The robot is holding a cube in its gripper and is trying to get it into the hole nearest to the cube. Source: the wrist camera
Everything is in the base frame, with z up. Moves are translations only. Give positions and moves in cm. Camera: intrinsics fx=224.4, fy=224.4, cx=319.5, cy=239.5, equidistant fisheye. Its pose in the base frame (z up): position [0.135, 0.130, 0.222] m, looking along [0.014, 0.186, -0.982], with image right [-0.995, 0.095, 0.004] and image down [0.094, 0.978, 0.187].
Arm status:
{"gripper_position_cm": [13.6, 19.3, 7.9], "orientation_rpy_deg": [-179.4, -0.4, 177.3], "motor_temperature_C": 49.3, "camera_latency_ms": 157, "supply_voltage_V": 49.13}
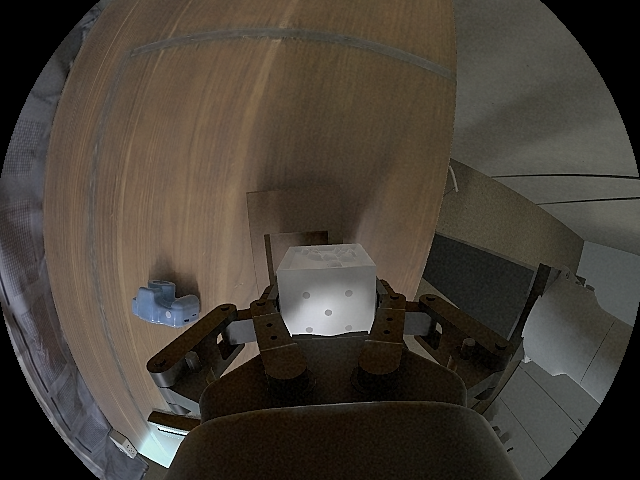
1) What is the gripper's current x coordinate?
13.6
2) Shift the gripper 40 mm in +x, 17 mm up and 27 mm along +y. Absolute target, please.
[17.6, 22.0, 9.6]
